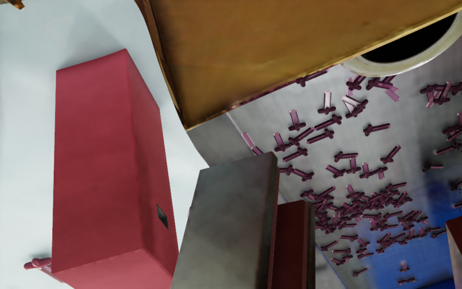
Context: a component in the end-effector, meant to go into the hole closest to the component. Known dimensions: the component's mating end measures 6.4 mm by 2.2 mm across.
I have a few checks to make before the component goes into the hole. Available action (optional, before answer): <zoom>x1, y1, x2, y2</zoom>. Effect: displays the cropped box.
<zoom>130, 160, 230, 260</zoom>
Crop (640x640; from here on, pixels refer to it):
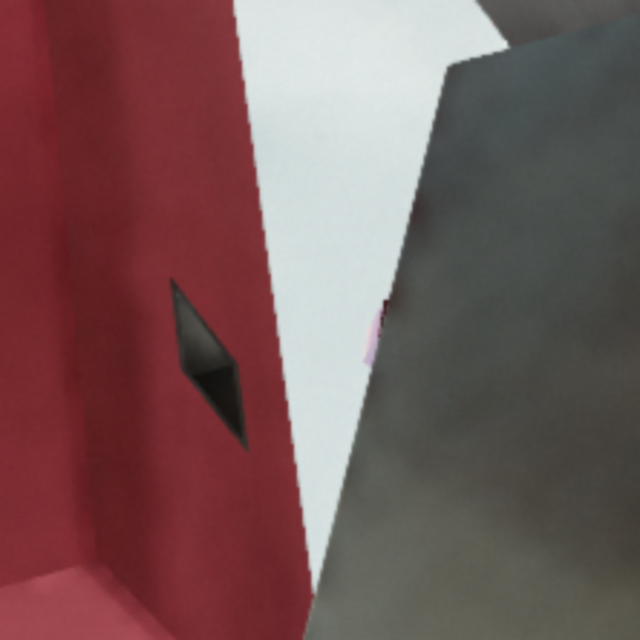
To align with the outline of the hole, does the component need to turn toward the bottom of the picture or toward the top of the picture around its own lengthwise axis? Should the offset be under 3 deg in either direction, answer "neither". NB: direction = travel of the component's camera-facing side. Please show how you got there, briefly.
Across its leading end, its midline runs from (379, 377) to (385, 344)
Matched to the hole, that would run from (382, 379) to (383, 343)
So it's rolled about 11° toward the top of the picture
Final answer: Down
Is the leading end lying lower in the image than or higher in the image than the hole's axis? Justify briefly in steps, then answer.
Leading end at (382, 361), hole at (210, 366)
Gap along the axis ≈ 8.7 mm
Pushed straight in, it lands at (220, 406)
Its miss has a component of 41.5 px toward the bottom of the picture
Scale that way ≈ 19.75 px/mm
Offset = 41.5 / 19.75 = 2.1 mm
Final answer: Lower
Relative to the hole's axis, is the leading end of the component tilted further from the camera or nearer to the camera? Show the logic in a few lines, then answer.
If it were straight, the component would be seen about 79° from end-on
It's seen about 59° from end-on
Its rear end leans 79 - 59 = 20° nearer to the camera, so its leading end points further from the camera
Final answer: Further
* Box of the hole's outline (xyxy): [177, 292, 242, 438]
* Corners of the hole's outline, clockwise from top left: (177, 292), (232, 364), (242, 438), (186, 368)
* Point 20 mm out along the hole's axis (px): (585, 260)
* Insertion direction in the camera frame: [-0.96, 0.28, 0.08]
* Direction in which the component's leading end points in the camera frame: [-0.86, 0.28, 0.42]
